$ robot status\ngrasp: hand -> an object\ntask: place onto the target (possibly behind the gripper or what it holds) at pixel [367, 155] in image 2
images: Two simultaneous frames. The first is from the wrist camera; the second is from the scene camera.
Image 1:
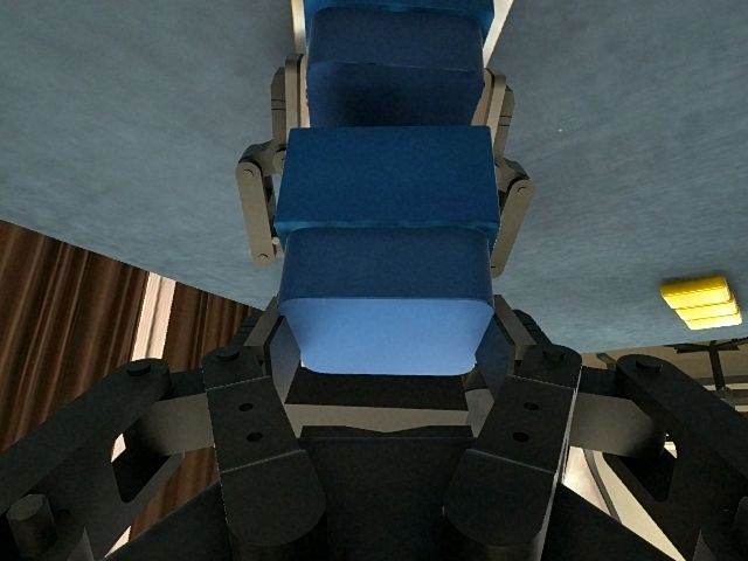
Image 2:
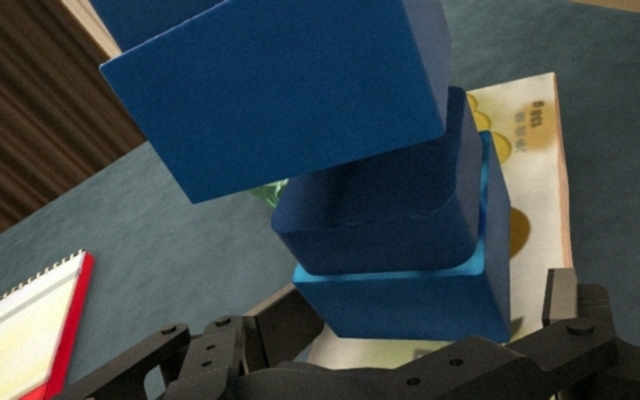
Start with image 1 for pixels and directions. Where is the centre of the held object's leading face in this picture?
(390, 193)

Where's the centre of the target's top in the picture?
(389, 125)

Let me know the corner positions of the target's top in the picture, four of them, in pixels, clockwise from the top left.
(302, 58), (492, 71), (452, 174), (313, 166)

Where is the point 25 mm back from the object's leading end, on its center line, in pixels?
(388, 249)

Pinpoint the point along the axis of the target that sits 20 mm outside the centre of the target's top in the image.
(388, 172)

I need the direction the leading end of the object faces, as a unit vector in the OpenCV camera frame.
[0.03, -0.87, 0.50]

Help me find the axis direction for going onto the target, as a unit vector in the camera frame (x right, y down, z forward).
[0.03, -0.94, 0.35]

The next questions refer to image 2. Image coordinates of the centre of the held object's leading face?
(332, 113)

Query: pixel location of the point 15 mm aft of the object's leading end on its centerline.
(309, 62)

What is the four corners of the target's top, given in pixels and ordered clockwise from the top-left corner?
(314, 120), (468, 79), (453, 212), (261, 234)

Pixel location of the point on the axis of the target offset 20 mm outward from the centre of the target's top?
(341, 104)

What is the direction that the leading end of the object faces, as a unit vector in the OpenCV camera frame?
[0.41, 0.79, 0.45]

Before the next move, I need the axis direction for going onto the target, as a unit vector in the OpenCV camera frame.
[0.45, 0.69, 0.57]

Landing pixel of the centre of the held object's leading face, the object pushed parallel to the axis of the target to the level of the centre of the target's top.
(365, 173)

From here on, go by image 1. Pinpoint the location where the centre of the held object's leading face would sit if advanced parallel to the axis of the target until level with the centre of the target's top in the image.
(391, 140)

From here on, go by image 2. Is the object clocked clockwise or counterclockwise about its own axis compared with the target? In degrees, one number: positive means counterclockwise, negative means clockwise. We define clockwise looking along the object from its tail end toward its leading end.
6.3

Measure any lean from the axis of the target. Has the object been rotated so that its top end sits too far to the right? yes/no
yes

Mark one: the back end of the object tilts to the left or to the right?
right

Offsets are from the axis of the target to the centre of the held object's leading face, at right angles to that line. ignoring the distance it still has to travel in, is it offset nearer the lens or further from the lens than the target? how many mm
nearer the lens, 8.5 mm

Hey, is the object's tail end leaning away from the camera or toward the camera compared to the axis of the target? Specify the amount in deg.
Away, 8.5°

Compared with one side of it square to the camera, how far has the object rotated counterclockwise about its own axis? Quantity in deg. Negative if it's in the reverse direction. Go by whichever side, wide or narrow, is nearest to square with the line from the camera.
-22.3
